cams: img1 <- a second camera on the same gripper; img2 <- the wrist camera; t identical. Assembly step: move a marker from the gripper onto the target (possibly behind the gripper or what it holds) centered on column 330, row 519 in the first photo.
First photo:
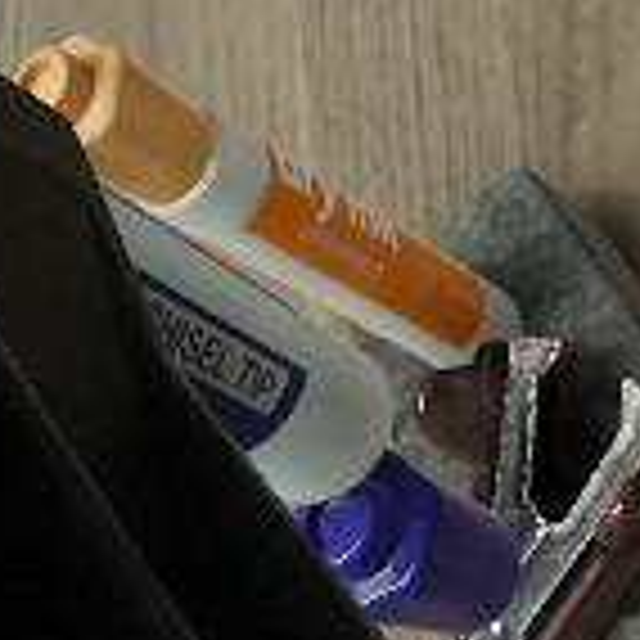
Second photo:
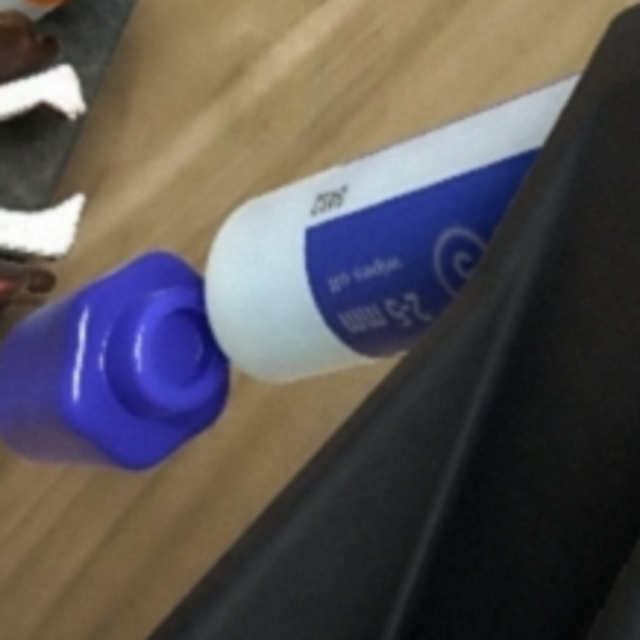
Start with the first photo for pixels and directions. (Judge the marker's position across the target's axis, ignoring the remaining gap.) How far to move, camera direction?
3.0 mm toward the camera.

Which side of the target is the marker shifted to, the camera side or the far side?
The far side, 3.0 mm.

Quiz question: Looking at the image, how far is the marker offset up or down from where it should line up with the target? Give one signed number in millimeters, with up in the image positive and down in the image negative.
+9.0 mm

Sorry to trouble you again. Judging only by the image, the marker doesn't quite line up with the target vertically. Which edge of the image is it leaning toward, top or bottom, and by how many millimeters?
Top, 9.0 mm

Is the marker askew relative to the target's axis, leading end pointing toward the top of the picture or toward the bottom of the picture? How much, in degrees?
down, 4°

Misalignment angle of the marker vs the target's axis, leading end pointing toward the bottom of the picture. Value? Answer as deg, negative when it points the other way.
4
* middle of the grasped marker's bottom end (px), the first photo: (323, 425)
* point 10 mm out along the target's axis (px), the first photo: (276, 498)
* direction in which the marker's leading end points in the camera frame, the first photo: [0.66, 0.33, 0.67]
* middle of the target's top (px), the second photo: (185, 346)
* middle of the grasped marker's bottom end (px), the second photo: (277, 285)
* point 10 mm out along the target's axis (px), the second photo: (238, 331)
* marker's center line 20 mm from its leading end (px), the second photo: (405, 245)
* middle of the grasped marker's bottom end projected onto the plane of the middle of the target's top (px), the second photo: (258, 291)
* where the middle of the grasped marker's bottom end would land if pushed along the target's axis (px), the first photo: (342, 433)
